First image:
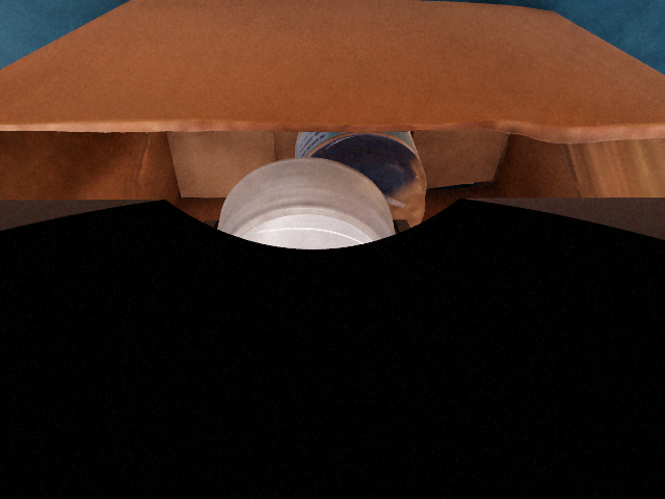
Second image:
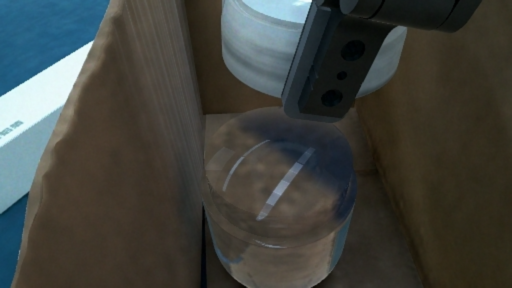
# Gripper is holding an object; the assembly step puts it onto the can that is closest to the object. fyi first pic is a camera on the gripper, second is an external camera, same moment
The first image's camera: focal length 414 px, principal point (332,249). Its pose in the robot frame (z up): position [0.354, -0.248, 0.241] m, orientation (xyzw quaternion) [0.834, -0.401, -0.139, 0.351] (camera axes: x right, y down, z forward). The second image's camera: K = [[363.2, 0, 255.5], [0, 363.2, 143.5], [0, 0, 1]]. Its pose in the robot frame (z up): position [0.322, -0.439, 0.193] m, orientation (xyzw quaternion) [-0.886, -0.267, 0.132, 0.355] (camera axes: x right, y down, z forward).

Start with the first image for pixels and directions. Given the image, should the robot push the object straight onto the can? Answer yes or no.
No. Swing the object's rear end 3° away from the camera, pivoting on its leading end. Move the object 26 mm right and 19 mm away from the camera. Then guide it straight on.
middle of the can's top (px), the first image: (363,213)
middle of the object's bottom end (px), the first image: (307,233)
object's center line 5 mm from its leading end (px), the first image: (307,240)
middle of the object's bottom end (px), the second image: (308,49)
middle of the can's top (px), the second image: (277,153)
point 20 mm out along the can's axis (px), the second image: (277,118)
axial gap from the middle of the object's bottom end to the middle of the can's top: 31 mm
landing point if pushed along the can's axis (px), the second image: (304,107)
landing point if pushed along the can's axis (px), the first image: (306,188)
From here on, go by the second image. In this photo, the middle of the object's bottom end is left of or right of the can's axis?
right
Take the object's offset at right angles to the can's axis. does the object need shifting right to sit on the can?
no
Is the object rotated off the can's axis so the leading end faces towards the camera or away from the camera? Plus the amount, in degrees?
1° towards
